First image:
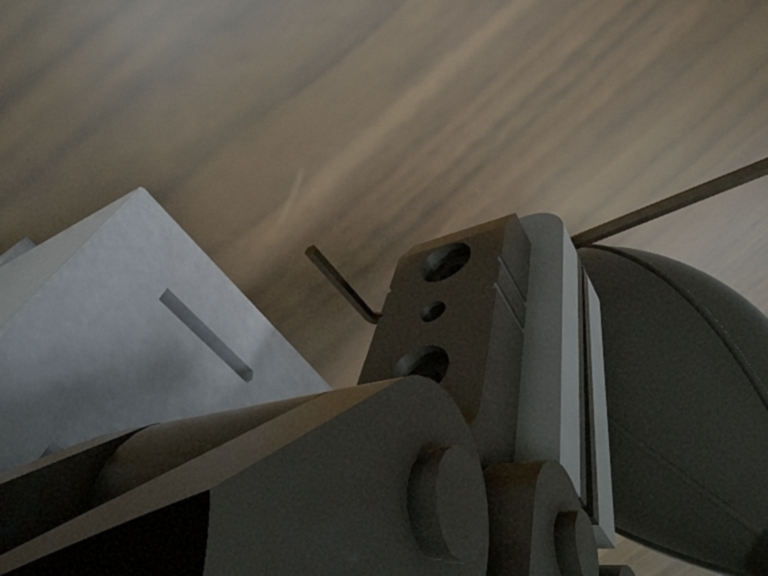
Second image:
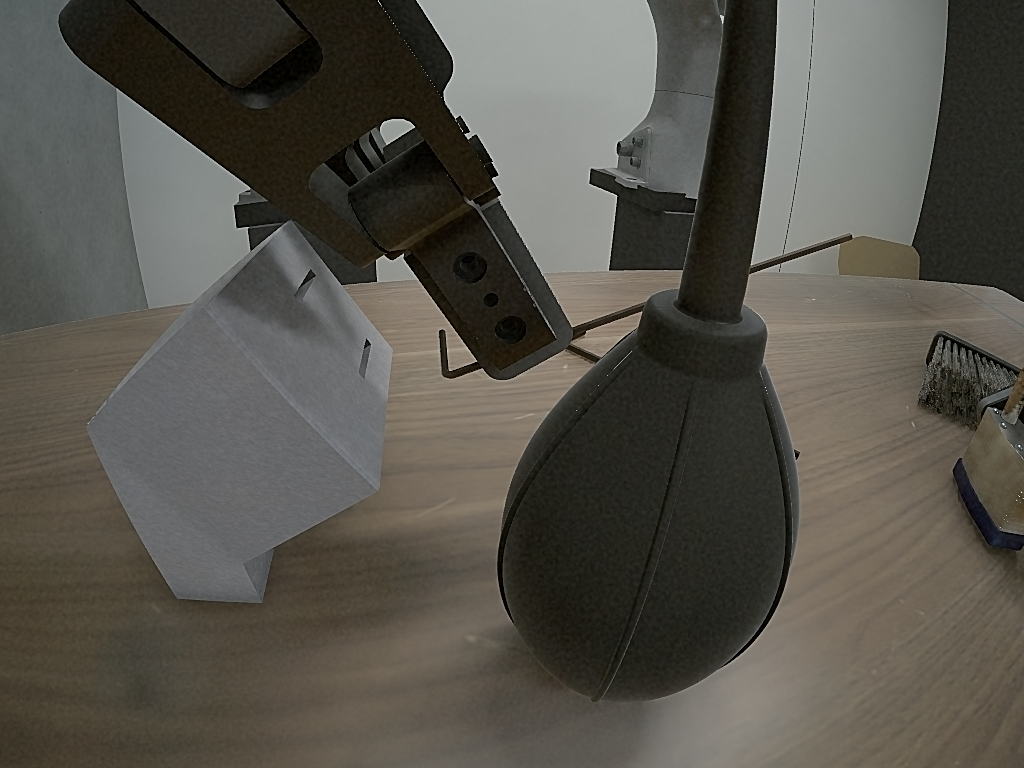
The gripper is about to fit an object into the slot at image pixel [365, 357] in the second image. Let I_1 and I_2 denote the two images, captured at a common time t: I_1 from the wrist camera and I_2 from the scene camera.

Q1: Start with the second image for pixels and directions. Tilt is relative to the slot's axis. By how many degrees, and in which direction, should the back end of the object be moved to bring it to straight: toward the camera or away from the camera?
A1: 3°, toward the camera
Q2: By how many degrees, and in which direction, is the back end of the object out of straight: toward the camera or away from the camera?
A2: 3°, away from the camera
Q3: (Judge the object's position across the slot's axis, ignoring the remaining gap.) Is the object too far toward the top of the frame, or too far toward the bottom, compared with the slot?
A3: Too far toward the bottom
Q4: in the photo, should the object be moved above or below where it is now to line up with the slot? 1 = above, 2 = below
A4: 1
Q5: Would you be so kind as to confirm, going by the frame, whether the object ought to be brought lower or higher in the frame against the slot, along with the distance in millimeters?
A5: Higher, 9.9 mm
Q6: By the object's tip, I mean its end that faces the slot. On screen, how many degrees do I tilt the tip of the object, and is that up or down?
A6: 11°, down
